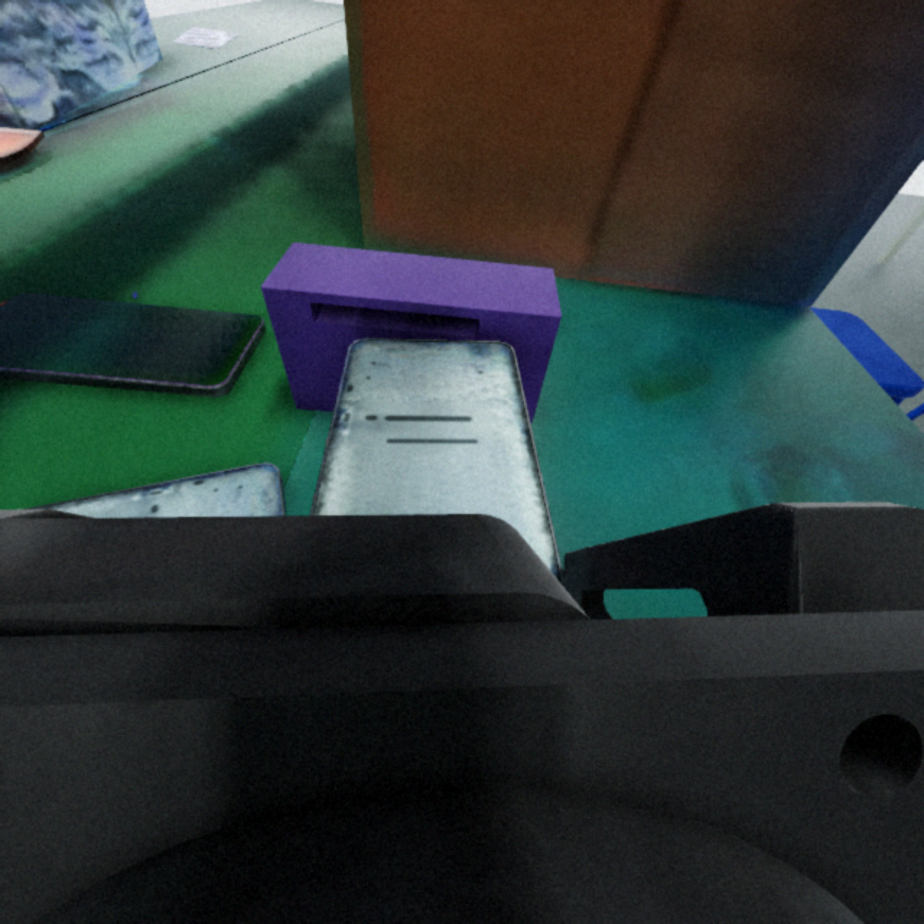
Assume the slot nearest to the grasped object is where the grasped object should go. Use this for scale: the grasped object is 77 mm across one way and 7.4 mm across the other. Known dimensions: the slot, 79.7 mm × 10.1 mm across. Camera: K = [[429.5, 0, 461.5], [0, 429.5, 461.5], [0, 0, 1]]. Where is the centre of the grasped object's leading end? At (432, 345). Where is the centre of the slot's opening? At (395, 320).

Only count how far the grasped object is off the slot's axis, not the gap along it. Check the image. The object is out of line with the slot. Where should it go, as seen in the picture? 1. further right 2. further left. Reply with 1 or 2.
2

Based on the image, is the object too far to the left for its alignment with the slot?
No

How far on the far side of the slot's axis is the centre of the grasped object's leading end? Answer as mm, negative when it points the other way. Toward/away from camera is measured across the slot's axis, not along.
3.5

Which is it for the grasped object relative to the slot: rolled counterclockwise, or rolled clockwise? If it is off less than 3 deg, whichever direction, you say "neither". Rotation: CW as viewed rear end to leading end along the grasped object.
neither

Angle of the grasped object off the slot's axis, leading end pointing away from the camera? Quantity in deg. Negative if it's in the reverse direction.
2

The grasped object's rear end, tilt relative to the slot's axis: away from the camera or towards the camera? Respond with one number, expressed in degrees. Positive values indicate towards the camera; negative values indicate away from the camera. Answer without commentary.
2
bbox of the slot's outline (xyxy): [309, 302, 479, 337]
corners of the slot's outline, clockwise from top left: (309, 302), (479, 319), (477, 337), (313, 321)
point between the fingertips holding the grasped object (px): (431, 579)
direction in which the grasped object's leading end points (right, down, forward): [-0.04, -0.75, 0.66]
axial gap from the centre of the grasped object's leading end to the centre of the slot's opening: 7.0 mm
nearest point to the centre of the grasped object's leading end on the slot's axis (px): (393, 328)
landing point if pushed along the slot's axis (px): (434, 337)
